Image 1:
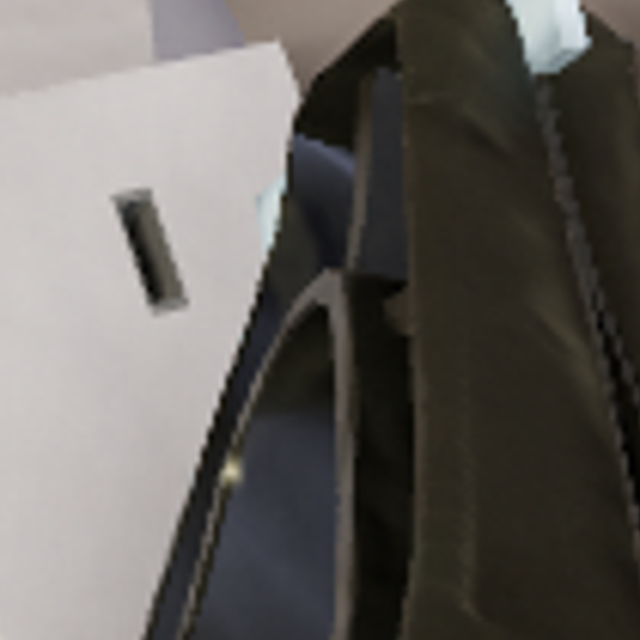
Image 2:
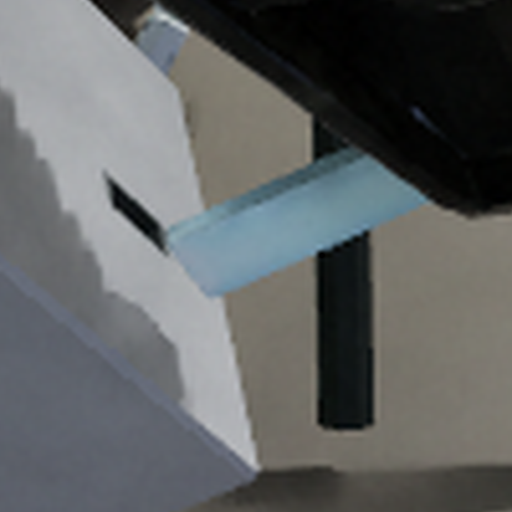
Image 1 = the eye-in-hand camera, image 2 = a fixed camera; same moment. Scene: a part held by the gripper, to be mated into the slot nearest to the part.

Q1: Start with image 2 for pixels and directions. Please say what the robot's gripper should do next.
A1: Twist the part 11° counterclockwise, as seen from its rear end. Shift the part 3.3 mm up in the image and 4.4 mm away from the camera. Then guide it straight in.
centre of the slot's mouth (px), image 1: (150, 250)
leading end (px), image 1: (271, 242)
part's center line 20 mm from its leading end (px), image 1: (445, 97)
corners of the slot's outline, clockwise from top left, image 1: (117, 204), (149, 197), (183, 296), (151, 304)
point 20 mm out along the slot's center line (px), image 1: (308, 105)
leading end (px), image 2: (184, 265)
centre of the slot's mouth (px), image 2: (136, 215)
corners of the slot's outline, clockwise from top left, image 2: (108, 176), (158, 223), (164, 252), (114, 206)
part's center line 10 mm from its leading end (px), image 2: (364, 186)
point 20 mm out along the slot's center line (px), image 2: (491, 57)
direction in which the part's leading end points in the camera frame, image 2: [-0.84, 0.40, 0.36]
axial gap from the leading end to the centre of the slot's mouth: 2.7 mm
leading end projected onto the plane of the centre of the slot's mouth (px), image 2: (137, 286)
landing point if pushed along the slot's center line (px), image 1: (251, 259)
